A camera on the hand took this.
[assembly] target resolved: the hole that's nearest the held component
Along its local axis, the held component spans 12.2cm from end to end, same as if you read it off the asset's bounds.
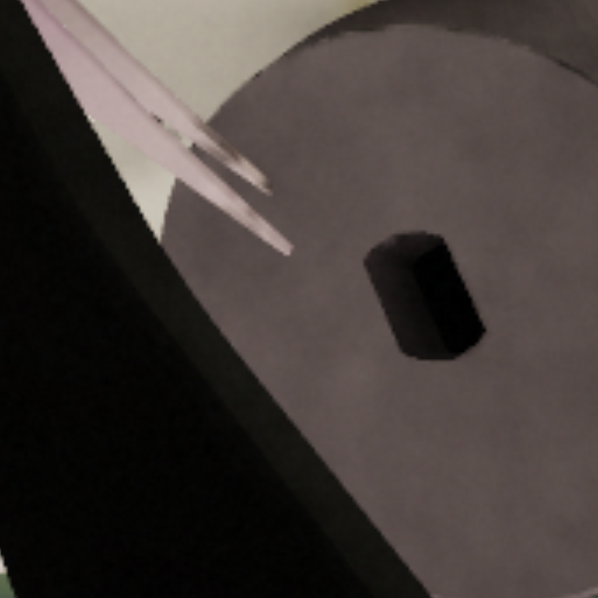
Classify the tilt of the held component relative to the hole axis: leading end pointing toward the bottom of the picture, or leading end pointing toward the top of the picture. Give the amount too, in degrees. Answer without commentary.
19 deg down
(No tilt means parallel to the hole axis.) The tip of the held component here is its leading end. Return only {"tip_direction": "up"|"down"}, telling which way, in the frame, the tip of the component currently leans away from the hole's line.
{"tip_direction": "down"}
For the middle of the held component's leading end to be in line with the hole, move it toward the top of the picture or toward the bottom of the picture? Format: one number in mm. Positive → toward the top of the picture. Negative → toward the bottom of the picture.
-5.4
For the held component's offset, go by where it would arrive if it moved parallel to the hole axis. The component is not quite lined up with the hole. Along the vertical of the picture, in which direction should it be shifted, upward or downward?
Downward
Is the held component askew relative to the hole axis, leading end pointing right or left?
right
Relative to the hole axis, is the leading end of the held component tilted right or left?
right
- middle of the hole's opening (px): (422, 295)
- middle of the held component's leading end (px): (277, 218)
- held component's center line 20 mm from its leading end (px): (137, 105)
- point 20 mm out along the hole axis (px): (361, 290)
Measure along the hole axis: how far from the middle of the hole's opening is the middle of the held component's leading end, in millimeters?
Hard to tell when looking along the axis: probably 13 to 27 mm. A side view would help.
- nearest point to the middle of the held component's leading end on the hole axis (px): (374, 291)
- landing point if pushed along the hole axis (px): (334, 229)
